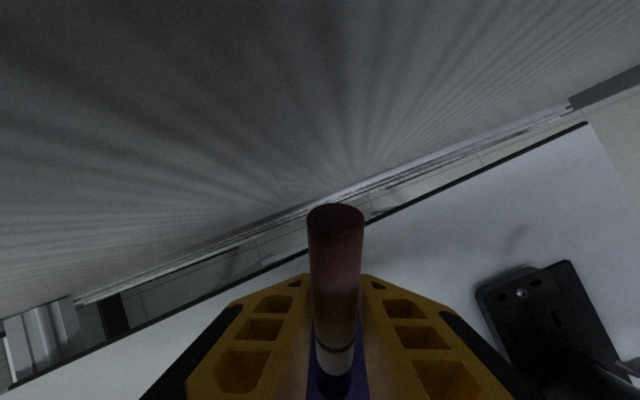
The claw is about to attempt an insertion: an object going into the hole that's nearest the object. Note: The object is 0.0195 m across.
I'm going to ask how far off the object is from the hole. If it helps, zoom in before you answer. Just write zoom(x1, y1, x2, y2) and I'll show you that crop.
zoom(240, 210, 430, 400)
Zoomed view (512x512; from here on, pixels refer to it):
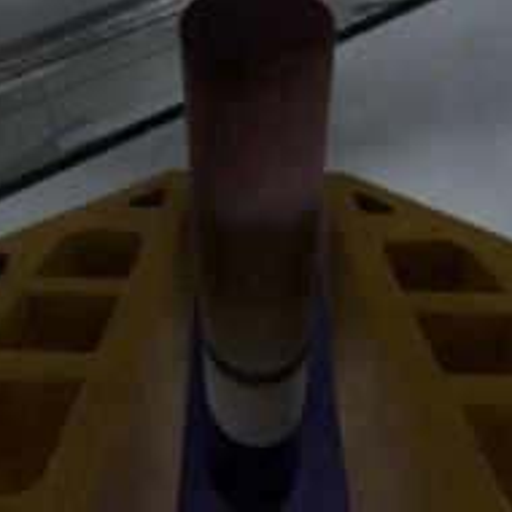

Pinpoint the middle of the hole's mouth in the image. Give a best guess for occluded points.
[251, 450]

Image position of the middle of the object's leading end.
[255, 387]

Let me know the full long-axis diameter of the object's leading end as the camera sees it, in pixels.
115 px

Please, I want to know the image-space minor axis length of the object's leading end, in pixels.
97 px

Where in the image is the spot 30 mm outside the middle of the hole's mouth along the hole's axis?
[264, 372]

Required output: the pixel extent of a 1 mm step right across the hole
4.8

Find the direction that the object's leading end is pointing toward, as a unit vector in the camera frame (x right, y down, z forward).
[0.03, 0.89, 0.46]

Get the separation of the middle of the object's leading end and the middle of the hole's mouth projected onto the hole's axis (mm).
20.5 mm

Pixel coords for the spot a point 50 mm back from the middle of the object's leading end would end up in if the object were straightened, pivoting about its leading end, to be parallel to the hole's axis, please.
[282, 215]

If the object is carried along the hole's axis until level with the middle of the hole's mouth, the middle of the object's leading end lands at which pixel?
[247, 438]

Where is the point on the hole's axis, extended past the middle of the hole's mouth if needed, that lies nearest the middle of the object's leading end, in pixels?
[259, 399]

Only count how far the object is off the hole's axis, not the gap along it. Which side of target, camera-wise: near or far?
Far.

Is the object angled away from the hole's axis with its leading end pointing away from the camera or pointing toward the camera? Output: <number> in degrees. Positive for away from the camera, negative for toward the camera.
2.2

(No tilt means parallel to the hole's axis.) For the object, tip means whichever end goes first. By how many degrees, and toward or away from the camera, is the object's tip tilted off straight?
2.2 degrees, away from the camera.

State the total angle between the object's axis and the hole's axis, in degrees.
4.9 degrees
